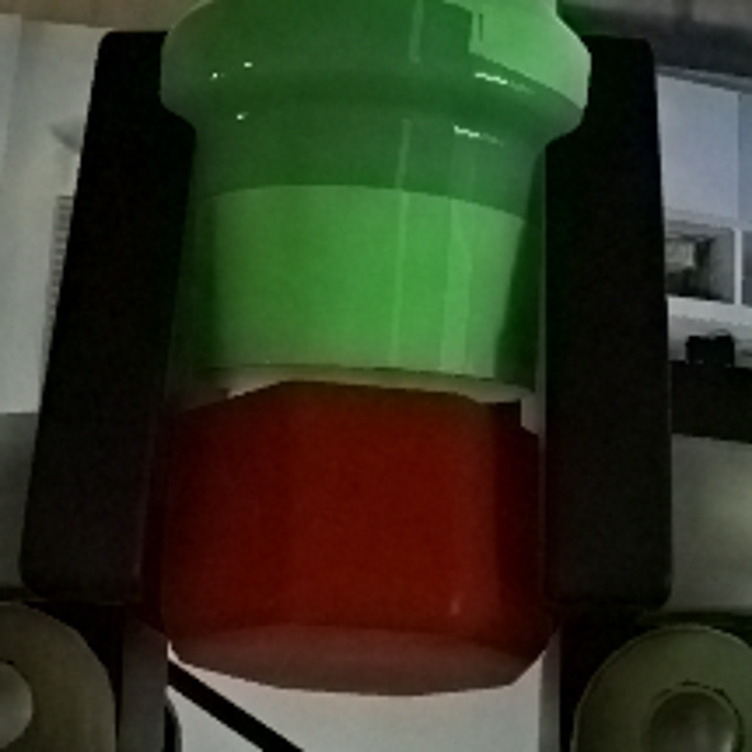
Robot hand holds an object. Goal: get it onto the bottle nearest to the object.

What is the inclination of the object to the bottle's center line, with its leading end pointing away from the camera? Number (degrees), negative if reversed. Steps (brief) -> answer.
If it were straight, the object would be seen about 87° from end-on
It's seen about 69° from end-on
Its rear end leans 87 - 69 = 18° closer to the camera, so its leading end points farther from the camera
=> +18

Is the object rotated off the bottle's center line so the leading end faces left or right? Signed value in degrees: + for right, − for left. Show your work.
Leading end at [362, 455]
10 mm back along its center line: [353, 609]
If it were straight, that would be at [354, 613]
The difference has a component of 0.4 px left
At about 16.12 px/mm, that's 0.4 / 16.12 = 0.0 mm
Its rear end leans asin(0.0 / 10) = 0° that way
=> 0

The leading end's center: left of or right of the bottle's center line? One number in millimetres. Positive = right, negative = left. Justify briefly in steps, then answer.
Leading end at [362, 455], bottle at [362, 387]
Gap along the axis ≈ 4.3 mm
Pushed straight on, it lands at [365, 388]
Its miss has a component of 3.0 px right
Scale that way ≈ 15.75 px/mm
Offset = 3.0 / 15.75 = 0.2 mm
=> +0.2

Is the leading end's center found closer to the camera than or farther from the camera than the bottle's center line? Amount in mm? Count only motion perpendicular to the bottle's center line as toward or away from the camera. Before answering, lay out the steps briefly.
Leading end at [362, 455], bottle at [362, 387]
Gap along the axis ≈ 4.3 mm
Pushed straight on, it lands at [365, 388]
Its miss has a component of 0.2 px farther from the camera
Scale that way ≈ 1.59 px/mm
Offset = 0.2 / 1.59 = 0.1 mm
=> 0.1 mm farther
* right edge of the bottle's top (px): [535, 397]
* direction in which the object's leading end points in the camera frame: [0.04, -0.93, 0.37]
